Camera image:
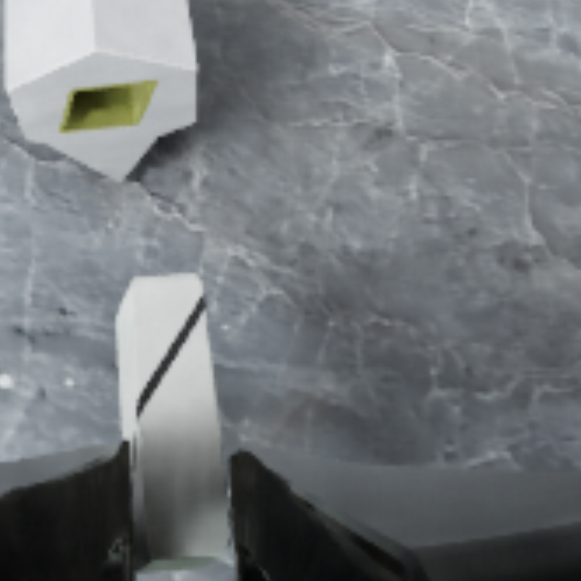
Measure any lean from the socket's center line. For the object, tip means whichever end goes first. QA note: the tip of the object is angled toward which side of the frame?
Right

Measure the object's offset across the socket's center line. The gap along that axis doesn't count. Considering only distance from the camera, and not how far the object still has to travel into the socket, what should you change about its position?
Move it farther from the camera

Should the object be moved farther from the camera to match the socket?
Yes

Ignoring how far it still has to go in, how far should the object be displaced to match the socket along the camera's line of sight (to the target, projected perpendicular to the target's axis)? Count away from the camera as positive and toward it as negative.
+4.2 mm

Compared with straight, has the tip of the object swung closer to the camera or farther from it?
farther

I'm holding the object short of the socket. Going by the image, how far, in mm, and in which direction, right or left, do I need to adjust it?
5.0 mm, left
